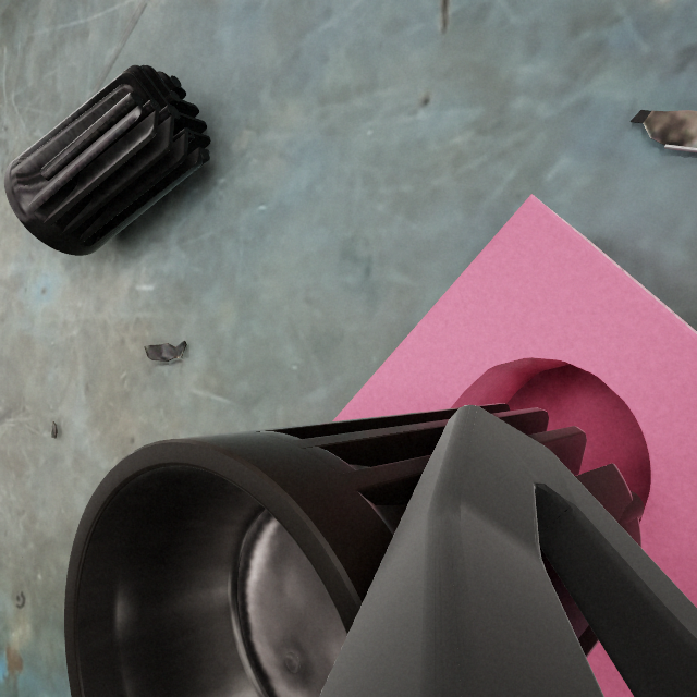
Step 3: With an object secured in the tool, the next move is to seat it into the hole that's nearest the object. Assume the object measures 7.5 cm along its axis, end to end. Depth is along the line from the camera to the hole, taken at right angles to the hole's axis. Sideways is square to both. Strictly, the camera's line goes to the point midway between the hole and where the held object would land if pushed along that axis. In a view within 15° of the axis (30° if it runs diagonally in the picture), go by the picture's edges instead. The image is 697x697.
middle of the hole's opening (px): (534, 465)
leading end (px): (521, 519)
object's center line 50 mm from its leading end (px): (354, 609)
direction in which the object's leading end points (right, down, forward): [0.63, -0.02, 0.78]
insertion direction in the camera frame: [0.55, 0.06, 0.83]
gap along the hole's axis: 22.5 mm
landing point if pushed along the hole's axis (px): (556, 503)
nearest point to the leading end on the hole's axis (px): (496, 475)
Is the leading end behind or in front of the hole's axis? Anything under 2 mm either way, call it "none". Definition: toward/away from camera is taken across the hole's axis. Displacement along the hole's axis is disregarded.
none
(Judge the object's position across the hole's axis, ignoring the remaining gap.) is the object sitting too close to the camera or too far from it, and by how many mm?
too close to the camera, 1.4 mm
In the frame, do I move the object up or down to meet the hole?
up
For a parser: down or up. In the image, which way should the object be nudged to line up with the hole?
up
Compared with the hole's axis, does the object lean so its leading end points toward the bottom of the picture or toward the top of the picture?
up
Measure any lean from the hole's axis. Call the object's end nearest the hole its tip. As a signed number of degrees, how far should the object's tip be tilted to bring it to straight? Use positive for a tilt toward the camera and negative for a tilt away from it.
-7°
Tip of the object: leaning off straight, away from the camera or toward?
Toward
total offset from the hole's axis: 9.2 mm
